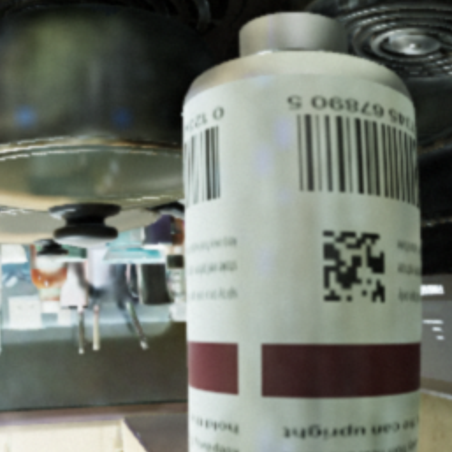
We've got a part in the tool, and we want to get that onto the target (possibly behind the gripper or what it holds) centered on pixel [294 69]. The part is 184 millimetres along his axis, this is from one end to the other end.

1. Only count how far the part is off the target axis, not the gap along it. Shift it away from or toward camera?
Away
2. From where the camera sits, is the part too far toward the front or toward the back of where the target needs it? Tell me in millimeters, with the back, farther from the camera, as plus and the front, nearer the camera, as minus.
-4.4 mm
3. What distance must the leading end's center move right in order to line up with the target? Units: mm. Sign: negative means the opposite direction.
-0.3
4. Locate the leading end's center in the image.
[297, 89]
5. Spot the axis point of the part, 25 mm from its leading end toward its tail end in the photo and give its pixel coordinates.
[301, 191]
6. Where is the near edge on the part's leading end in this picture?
[294, 48]
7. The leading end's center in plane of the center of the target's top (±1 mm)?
No
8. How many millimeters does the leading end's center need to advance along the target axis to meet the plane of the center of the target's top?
7.0 mm
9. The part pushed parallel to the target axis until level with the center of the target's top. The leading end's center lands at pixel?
[295, 62]
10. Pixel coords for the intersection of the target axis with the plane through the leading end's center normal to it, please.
[296, 95]
